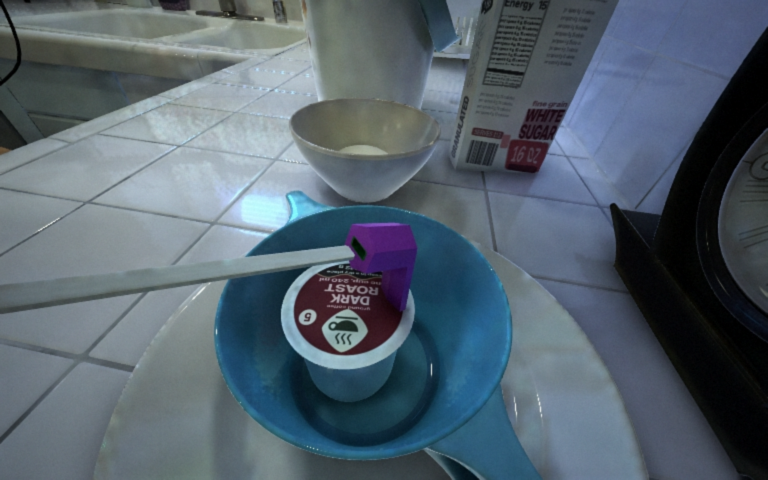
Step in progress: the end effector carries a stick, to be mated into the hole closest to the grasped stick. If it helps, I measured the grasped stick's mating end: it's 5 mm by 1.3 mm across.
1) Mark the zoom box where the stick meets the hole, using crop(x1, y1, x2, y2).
crop(220, 120, 410, 310)
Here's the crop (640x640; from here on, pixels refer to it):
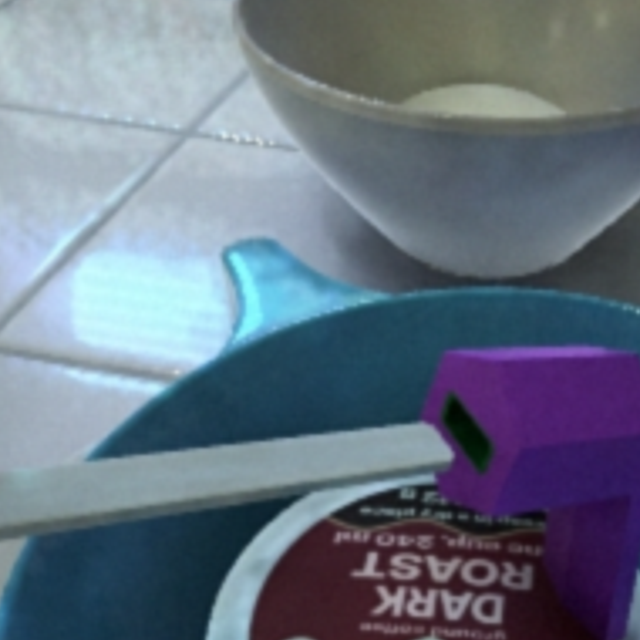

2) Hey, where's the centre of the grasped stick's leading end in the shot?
[441, 445]

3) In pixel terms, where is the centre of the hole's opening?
[466, 432]

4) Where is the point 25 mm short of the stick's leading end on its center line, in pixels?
[104, 488]

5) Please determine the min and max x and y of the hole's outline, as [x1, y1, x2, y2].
[443, 395, 490, 470]

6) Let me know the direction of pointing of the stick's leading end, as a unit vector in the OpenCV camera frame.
[0.77, -0.08, 0.63]

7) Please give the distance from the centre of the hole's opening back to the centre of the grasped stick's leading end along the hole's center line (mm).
5 mm

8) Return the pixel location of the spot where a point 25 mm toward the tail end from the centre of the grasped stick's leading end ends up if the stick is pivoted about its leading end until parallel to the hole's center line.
[103, 481]

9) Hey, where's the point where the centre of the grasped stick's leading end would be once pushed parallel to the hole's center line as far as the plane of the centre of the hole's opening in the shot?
[492, 440]

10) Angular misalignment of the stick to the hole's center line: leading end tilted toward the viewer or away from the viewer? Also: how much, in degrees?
0°

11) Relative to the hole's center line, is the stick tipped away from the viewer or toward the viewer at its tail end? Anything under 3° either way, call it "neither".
neither

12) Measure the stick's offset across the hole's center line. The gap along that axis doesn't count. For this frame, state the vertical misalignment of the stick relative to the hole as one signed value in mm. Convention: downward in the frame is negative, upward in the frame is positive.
-1 mm

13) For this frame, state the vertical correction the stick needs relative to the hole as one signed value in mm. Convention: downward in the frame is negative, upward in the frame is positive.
+1 mm

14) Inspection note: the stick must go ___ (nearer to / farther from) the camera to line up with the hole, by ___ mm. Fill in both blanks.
Farther from, 4 mm

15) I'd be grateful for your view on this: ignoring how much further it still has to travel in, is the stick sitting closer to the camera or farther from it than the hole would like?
closer

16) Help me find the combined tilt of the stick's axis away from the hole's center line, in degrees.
1°
